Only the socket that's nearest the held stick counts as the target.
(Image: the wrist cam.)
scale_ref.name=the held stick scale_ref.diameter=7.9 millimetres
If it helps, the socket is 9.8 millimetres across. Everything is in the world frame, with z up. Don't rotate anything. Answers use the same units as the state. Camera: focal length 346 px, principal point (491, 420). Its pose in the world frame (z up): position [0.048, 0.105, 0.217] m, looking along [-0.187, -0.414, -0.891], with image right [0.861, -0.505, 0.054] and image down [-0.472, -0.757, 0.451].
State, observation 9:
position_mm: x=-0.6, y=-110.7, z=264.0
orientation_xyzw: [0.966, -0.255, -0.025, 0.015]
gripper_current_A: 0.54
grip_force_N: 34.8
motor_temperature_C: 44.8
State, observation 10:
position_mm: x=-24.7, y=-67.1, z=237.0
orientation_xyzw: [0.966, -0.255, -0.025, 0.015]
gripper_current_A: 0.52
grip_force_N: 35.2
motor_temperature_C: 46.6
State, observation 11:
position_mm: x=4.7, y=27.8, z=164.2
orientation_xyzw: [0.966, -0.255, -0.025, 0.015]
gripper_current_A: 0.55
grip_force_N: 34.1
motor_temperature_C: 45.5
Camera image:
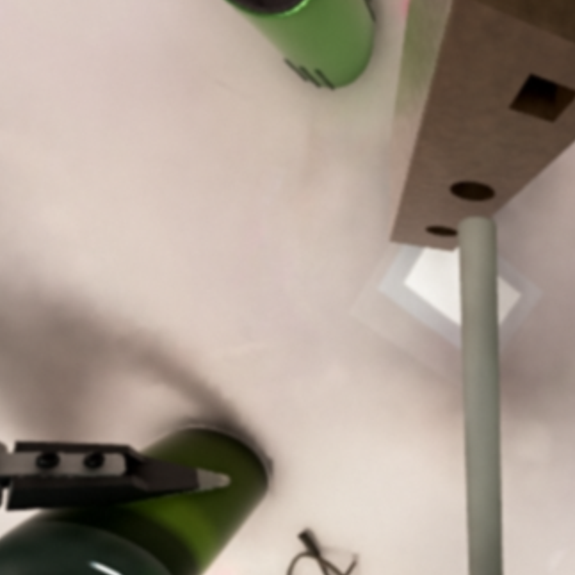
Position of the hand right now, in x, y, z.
x=4.7, y=27.8, z=164.2
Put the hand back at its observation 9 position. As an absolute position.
x=-0.6, y=-110.7, z=264.0
